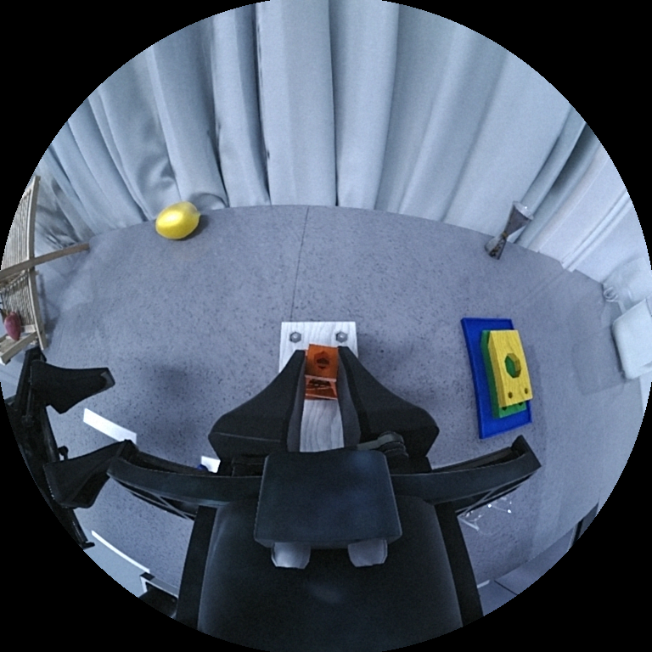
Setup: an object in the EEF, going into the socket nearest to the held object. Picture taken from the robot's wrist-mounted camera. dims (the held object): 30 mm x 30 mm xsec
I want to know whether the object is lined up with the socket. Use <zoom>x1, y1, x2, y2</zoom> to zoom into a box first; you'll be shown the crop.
<zoom>280, 320, 390, 430</zoom>
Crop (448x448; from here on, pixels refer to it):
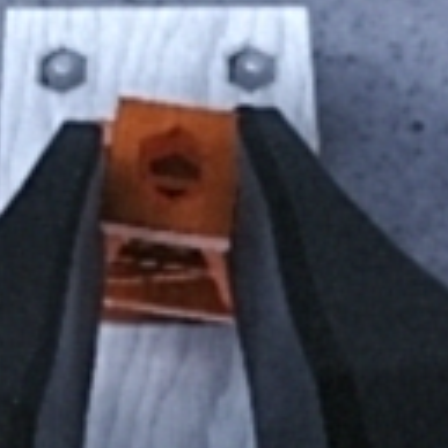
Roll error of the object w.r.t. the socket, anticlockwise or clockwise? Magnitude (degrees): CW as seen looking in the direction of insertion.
9° clockwise
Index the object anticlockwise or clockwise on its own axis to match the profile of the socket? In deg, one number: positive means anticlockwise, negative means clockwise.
9
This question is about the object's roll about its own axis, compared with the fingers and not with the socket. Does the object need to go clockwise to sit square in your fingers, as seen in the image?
No
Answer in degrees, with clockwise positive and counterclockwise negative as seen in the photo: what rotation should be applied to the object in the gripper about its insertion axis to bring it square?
-9°
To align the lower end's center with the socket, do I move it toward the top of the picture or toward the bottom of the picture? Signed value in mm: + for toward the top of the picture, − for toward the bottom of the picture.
-0.4
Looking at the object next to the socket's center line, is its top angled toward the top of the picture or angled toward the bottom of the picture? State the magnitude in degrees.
1° down
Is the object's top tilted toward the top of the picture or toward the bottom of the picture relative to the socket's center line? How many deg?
1° down
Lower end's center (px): (170, 226)
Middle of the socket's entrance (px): (158, 230)
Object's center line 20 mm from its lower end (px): (172, 201)
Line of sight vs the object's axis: 11°
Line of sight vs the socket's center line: 12°
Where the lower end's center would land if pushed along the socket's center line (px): (170, 227)
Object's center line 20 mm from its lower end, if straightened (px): (171, 198)
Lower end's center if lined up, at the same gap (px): (158, 228)
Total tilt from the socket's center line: 1°
